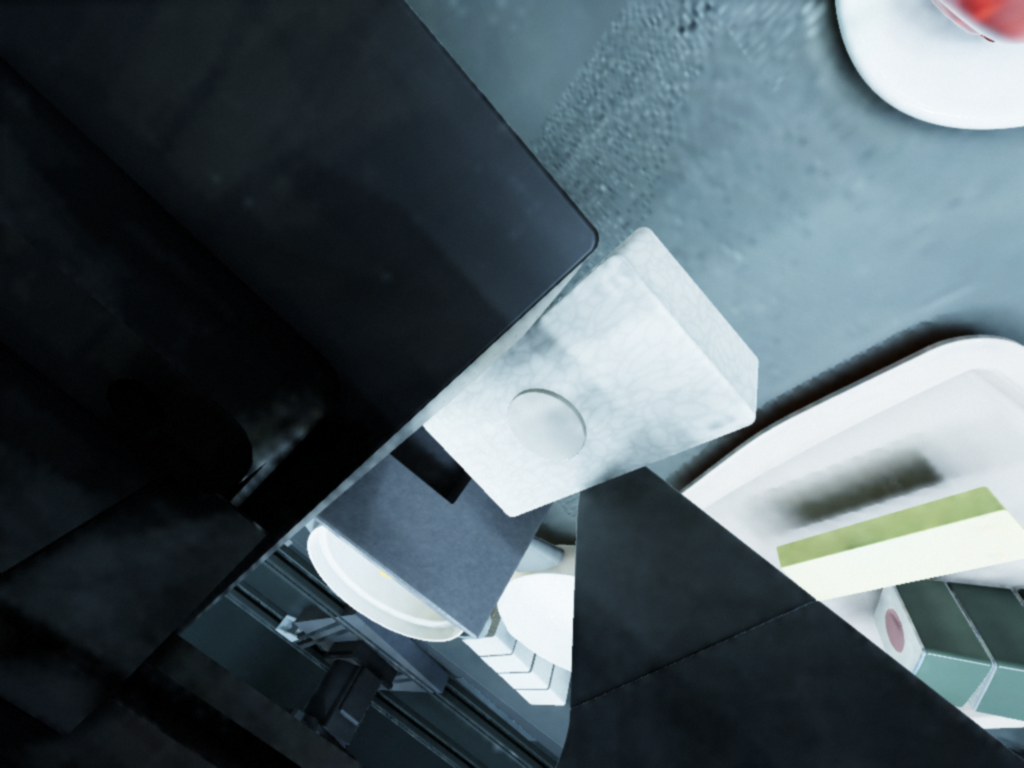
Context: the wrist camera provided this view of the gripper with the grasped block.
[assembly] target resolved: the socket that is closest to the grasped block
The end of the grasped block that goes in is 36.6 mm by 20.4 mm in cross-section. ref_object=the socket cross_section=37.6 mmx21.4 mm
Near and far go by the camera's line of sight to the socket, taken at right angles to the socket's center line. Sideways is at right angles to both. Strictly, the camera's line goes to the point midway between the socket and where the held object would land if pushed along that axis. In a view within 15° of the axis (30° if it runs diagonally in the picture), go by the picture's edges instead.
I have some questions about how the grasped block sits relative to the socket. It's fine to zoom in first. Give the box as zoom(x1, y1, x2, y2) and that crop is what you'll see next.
zoom(260, 228, 800, 768)
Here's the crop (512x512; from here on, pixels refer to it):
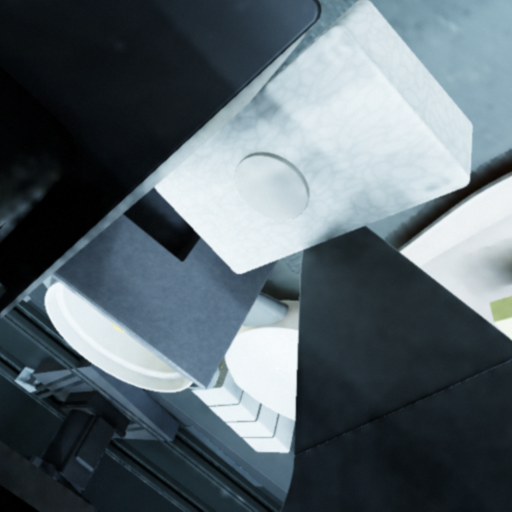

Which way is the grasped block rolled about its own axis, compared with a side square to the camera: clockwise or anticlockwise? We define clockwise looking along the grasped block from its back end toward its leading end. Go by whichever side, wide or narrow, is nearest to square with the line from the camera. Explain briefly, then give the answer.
Across its leading end, its midline runs from (172,166) to (251,251)
Square to the camera, that would run from (182,160) to (243,260)
So it's rolled about 15° anticlockwise
So: Anticlockwise

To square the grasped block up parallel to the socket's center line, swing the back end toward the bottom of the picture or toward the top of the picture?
Down

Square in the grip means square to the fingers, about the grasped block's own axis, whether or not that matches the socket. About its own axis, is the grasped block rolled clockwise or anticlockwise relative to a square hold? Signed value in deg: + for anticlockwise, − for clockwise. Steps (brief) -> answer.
Across its leading end, its midline runs from (172,166) to (251,251)
Square in the fingers, that would run from (169,170) to (254,247)
So it's rolled about 5° clockwise
So: -5

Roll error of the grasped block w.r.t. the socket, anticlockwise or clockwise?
Clockwise

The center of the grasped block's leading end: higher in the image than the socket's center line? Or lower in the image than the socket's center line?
Lower

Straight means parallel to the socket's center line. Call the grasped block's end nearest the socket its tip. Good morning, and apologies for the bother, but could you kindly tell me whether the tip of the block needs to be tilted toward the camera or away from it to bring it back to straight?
Away

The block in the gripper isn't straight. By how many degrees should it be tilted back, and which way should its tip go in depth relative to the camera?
15°, tip away from the camera

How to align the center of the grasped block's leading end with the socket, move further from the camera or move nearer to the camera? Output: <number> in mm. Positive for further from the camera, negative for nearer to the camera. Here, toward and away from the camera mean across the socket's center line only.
-3.2

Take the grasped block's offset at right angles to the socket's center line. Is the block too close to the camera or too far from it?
Too far
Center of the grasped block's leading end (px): (212,209)
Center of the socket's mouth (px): (161,208)
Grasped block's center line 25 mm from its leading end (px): (262,178)
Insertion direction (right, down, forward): [-0.43, 0.31, 0.85]
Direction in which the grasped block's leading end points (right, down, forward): [-0.58, 0.45, 0.68]
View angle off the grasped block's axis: 38°
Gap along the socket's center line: 33.4 mm
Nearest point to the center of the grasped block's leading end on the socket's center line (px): (189,189)
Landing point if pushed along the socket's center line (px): (180,225)
